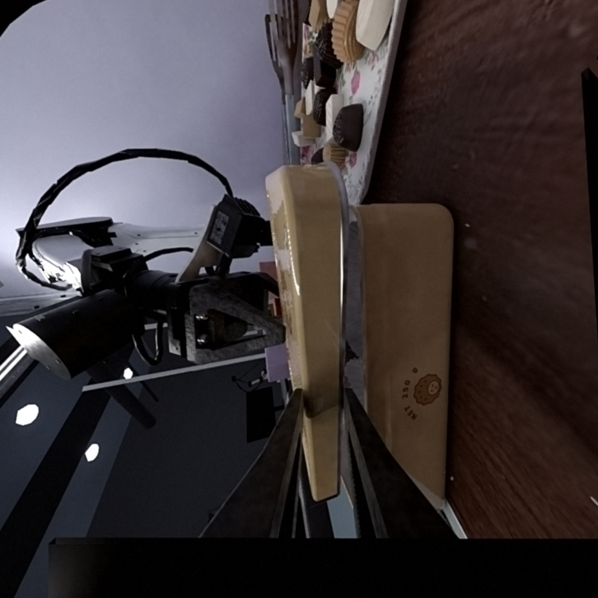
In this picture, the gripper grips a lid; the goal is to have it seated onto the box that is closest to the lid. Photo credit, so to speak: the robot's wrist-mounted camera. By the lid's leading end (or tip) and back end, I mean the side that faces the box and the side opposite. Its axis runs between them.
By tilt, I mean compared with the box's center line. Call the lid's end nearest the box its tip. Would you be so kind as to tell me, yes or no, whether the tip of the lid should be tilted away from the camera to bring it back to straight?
Yes
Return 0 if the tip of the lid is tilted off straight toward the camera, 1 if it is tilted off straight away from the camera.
0
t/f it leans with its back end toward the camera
false
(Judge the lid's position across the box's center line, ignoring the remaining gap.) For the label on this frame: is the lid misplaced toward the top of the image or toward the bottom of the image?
Top
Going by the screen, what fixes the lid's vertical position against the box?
Bring it lower
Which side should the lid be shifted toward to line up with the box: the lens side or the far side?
the far side
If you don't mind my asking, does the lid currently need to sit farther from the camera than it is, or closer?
farther
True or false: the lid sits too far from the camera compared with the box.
False
